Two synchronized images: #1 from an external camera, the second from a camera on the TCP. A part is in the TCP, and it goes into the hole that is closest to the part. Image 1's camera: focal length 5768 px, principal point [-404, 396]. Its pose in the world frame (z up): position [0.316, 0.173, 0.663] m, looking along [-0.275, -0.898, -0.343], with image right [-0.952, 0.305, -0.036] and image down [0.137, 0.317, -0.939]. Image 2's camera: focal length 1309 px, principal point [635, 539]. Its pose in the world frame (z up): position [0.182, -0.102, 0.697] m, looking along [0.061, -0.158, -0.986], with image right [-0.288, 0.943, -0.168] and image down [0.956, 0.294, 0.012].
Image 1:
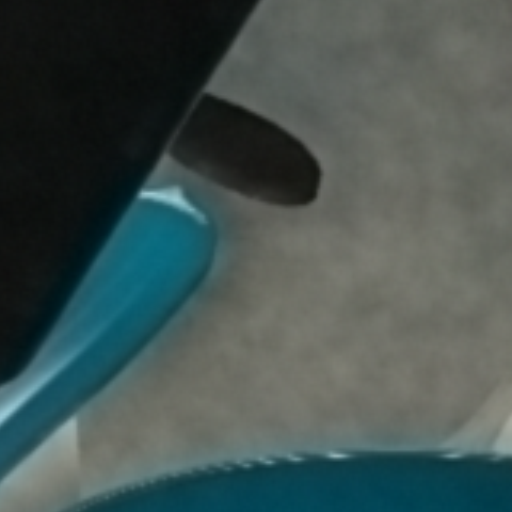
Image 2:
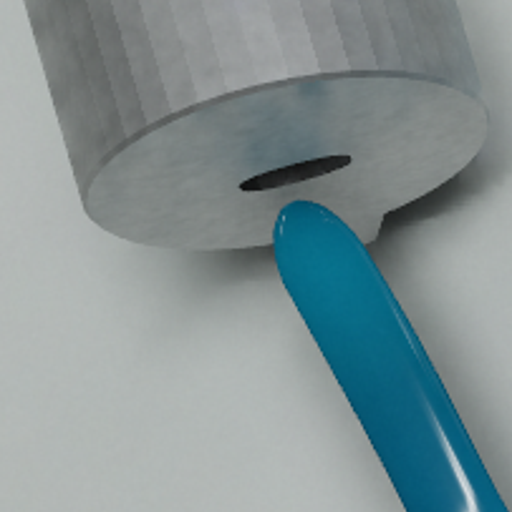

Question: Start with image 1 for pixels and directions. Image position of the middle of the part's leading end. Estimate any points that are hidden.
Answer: [177, 199]
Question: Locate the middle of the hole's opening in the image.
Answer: [232, 146]
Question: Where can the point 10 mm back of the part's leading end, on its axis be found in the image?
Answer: [123, 250]
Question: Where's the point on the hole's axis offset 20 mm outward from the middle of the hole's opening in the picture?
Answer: [73, 223]
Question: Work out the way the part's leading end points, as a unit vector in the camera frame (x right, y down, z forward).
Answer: [0.45, -0.38, 0.81]
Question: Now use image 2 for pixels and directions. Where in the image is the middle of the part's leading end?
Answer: [291, 205]
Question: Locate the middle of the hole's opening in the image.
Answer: [295, 173]
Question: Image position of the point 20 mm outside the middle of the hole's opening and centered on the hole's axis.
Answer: [339, 321]
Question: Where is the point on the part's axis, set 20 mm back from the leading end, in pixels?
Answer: [363, 338]
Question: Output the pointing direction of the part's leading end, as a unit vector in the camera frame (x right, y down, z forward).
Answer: [-0.47, -0.88, 0.01]
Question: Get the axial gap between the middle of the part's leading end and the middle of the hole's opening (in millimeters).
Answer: 2.3 mm
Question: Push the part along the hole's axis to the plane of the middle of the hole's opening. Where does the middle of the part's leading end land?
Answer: [286, 188]
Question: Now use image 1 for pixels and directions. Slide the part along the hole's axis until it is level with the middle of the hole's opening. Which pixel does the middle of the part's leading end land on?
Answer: [194, 190]
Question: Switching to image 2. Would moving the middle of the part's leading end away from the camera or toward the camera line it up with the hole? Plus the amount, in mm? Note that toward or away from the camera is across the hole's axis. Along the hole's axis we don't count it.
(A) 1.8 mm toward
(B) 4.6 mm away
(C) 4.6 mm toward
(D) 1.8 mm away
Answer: C
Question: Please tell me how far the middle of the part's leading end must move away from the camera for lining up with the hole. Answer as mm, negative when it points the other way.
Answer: -4.6
